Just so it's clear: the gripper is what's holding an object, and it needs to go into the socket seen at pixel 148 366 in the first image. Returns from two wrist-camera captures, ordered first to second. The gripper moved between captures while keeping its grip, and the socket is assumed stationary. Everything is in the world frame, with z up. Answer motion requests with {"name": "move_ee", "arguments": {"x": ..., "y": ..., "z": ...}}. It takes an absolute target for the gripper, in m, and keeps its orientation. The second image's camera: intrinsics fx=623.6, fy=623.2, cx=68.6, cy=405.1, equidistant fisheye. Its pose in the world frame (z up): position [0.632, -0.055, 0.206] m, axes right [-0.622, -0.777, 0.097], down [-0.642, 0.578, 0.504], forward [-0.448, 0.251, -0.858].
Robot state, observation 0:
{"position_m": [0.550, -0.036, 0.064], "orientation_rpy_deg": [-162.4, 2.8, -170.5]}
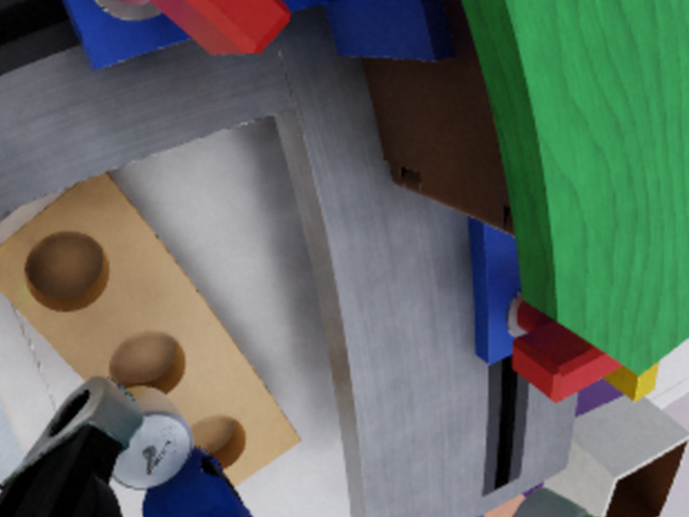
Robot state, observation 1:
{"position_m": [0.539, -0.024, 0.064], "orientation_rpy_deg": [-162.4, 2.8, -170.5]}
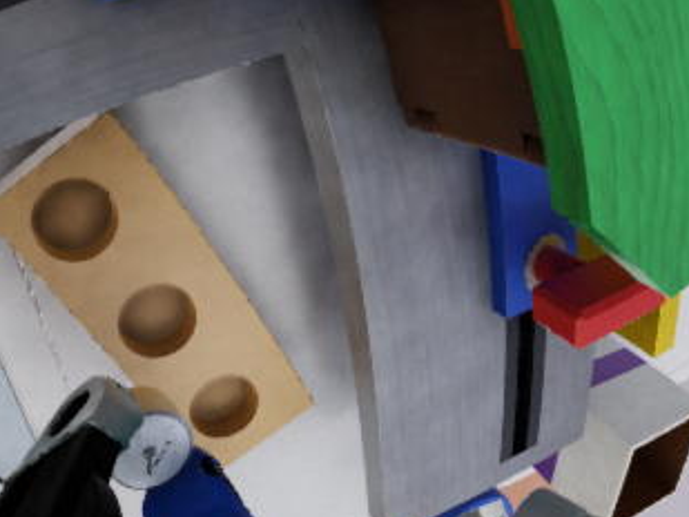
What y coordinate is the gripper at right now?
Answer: -0.024 m
